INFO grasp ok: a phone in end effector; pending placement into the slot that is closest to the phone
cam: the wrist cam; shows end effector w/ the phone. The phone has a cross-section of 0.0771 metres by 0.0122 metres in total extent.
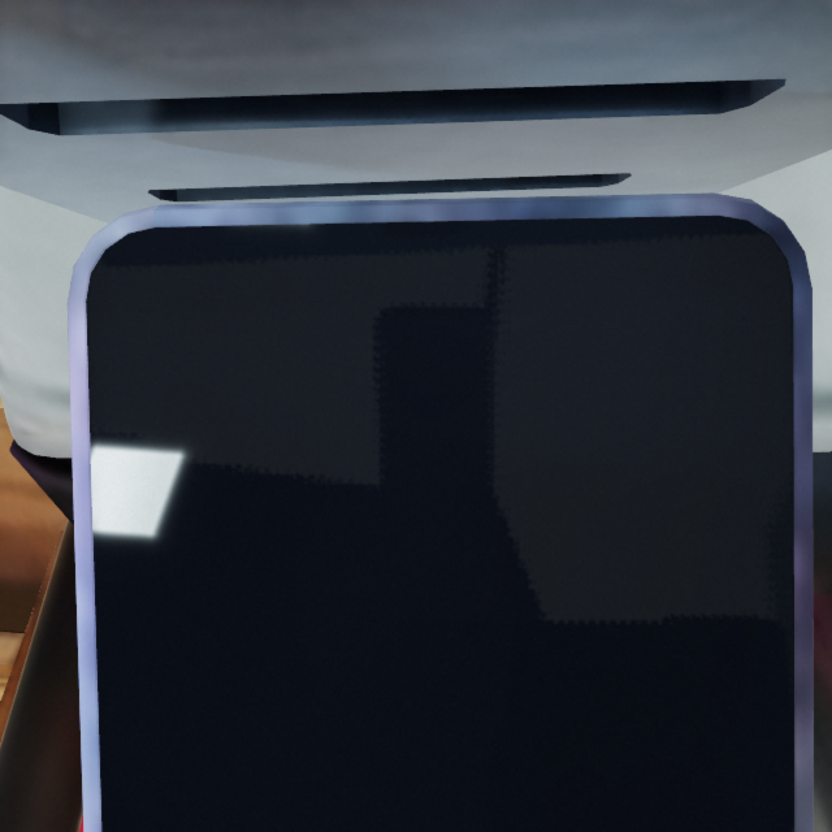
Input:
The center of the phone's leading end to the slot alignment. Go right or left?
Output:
left
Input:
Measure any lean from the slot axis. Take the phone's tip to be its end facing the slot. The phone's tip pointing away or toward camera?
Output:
away
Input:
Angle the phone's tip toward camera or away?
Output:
toward
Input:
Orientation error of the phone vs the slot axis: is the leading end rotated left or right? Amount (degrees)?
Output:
right, 1.2°
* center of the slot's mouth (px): [394, 109]
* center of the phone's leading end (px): [435, 205]
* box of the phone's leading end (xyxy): [104, 187, 770, 222]
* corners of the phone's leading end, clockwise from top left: [104, 201], [770, 187], [731, 210], [142, 222]
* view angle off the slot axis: 77.0°
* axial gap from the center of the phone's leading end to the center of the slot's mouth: 10.2 mm
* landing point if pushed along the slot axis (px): [431, 107]
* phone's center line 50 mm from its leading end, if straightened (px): [451, 655]
